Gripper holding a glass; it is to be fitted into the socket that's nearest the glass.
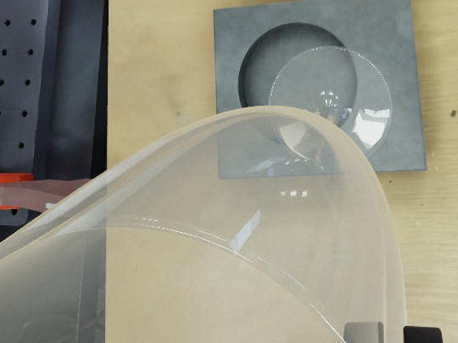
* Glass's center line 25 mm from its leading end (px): [324, 118]
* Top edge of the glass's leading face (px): [329, 45]
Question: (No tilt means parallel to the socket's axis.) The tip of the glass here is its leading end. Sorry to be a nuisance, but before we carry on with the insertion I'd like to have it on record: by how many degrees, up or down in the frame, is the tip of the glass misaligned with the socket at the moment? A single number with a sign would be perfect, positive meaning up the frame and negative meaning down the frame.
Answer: +9°
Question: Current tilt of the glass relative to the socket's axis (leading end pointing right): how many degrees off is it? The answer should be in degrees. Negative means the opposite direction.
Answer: -3
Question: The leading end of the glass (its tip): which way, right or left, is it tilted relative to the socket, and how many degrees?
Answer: Left, 3°
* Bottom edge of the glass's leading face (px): [330, 168]
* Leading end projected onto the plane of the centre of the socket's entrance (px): [331, 106]
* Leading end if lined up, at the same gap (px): [293, 83]
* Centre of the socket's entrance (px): [296, 83]
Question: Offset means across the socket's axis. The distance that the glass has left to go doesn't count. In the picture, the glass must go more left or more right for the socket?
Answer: More left
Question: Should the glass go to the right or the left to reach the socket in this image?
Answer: The left
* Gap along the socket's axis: 6.5 mm
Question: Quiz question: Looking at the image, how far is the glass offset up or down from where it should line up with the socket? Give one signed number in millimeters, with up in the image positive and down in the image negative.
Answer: -14.8 mm
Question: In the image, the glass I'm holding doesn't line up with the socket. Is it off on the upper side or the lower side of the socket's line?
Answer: lower
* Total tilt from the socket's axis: 10°
